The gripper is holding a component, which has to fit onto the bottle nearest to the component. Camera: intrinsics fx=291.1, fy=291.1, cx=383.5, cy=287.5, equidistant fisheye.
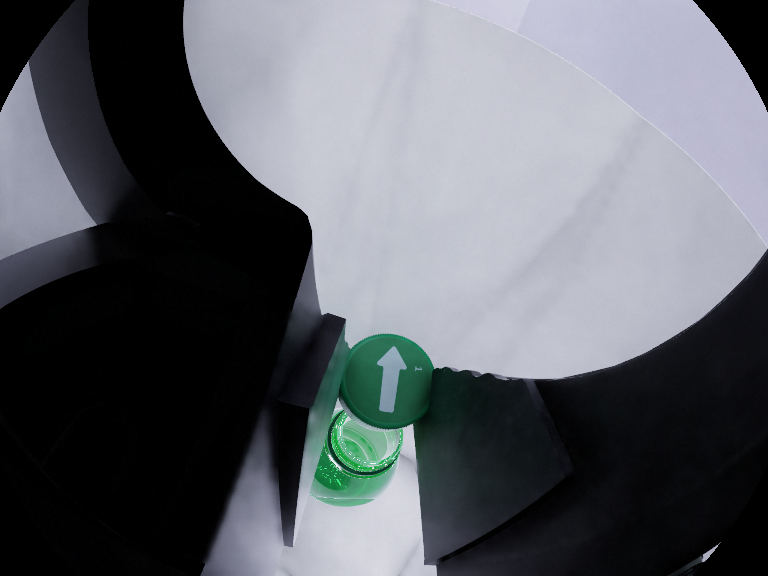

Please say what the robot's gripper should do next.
Tilt the component's rear end 4 degrees right and 12 degrees up in the image, pivoting on its leading end. Move the component 11.5 mm down in the image. Then push it straight on.
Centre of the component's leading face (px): x=382, y=386
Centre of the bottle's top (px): x=371, y=433
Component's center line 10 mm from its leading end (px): x=388, y=380
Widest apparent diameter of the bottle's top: 67 px
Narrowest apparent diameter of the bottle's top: 61 px
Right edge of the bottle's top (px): x=404, y=434
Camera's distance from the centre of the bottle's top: 11.1 cm
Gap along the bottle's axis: 18.8 mm
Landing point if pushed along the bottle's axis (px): x=370, y=404
